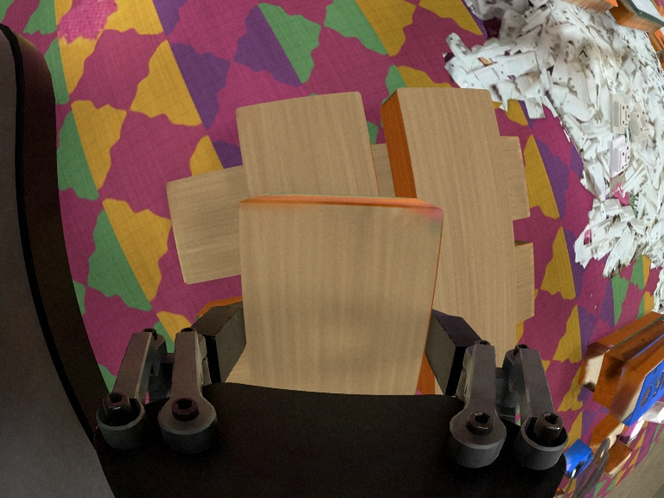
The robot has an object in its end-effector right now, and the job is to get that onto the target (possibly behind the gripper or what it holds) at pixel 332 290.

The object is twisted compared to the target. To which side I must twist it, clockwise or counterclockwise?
Counterclockwise
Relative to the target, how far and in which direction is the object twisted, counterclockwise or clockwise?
It's twisted 11° clockwise.
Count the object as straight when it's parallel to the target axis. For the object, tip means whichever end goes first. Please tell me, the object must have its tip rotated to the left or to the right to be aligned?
To the left.
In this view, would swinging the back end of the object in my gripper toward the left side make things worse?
Yes
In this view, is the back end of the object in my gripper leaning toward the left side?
Yes
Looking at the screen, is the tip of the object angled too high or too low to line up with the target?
Too high
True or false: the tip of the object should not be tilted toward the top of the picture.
True
